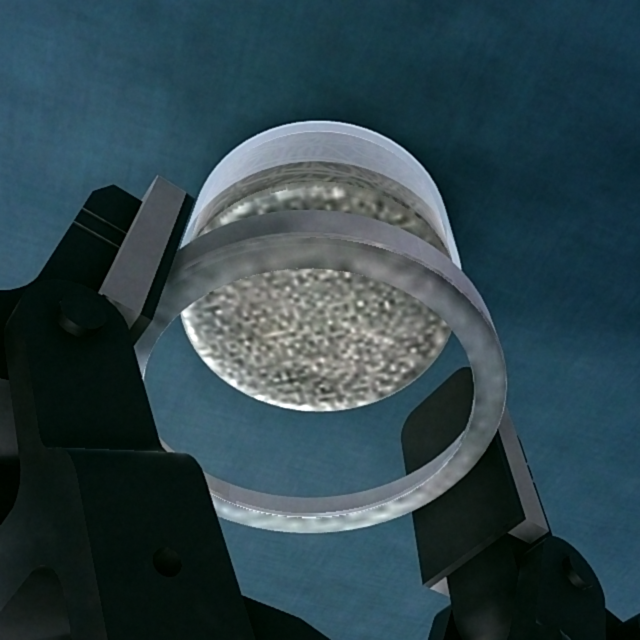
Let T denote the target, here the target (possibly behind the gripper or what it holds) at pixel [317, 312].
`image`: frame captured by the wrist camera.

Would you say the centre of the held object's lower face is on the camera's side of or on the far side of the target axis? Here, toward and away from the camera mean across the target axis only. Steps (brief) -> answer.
Leading end at [309, 378], target at [317, 312]
Gap along the axis ≈ 24.5 mm
Pushed straight on, it lands at [312, 296]
Its miss has a component of 16.3 px towards the camera
Scale that way ≈ 4.15 px/mm
Offset = 16.3 / 4.15 = 3.9 mm
=> Camera's side

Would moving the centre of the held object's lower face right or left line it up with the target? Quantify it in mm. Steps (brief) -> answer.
Leading end at [309, 378], target at [317, 312]
Gap along the axis ≈ 24.5 mm
Pushed straight on, it lands at [312, 296]
Its miss has a component of 5.4 px left
Scale that way ≈ 5.05 px/mm
Offset = 5.4 / 5.05 = 1.1 mm
=> 1.1 mm right

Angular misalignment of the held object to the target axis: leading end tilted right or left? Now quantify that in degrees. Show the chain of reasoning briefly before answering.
Leading end at [309, 378]
10 mm back along its center line: [308, 419]
If it were straight, that would be at [307, 420]
The difference has a component of 1.5 px right
At about 6.42 px/mm, that's 1.5 / 6.42 = 0.2 mm
Its rear end leans asin(0.2 / 10) = 1° that way, so its leading end points left
=> 1° left

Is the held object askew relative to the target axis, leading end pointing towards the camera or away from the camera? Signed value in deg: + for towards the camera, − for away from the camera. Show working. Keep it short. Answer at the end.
Leading end at [309, 378]
10 mm back along its center line: [308, 419]
If it were straight, that would be at [307, 420]
The difference has a component of 0.4 px towards the camera
At about 4.65 px/mm, that's 0.4 / 4.65 = 0.1 mm
Its rear end leans asin(0.1 / 10) = 1° that way, so its leading end points away from the camera
=> -1
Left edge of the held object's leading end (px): [121, 373]
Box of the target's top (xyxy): [178, 184, 456, 414]
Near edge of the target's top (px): [323, 182]
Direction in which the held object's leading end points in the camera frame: [-0.01, -0.58, 0.81]
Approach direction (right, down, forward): [0.02, -0.59, 0.81]
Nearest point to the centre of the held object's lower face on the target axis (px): [314, 395]
